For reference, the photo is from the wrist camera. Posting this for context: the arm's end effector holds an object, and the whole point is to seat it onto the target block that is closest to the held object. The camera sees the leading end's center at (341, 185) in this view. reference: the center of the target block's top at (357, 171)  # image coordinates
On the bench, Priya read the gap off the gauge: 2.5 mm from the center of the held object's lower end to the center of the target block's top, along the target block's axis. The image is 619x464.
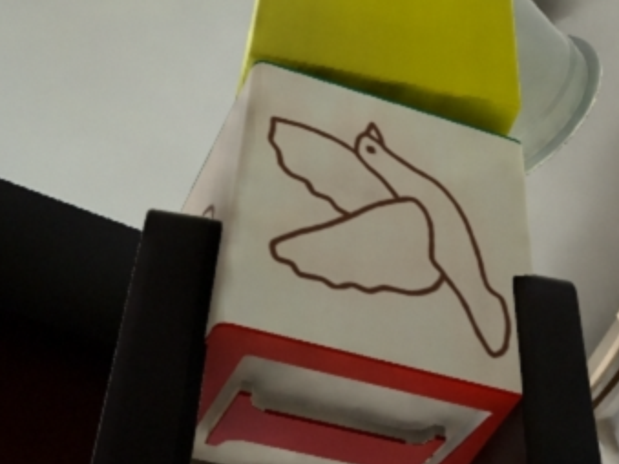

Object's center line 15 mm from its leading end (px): (333, 302)
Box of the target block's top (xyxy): [209, 54, 525, 266]
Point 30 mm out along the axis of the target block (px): (343, 421)
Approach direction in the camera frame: [0.02, -0.69, 0.72]
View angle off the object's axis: 51°
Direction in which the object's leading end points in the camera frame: [0.02, -0.70, 0.72]
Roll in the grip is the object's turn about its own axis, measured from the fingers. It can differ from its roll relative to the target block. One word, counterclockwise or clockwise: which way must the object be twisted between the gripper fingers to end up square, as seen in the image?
counterclockwise
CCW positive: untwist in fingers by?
+7°
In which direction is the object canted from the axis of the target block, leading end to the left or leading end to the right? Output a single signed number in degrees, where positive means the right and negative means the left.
0
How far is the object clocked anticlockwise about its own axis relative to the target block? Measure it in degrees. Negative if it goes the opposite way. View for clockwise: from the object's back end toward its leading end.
-9
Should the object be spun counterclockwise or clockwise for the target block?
Counterclockwise
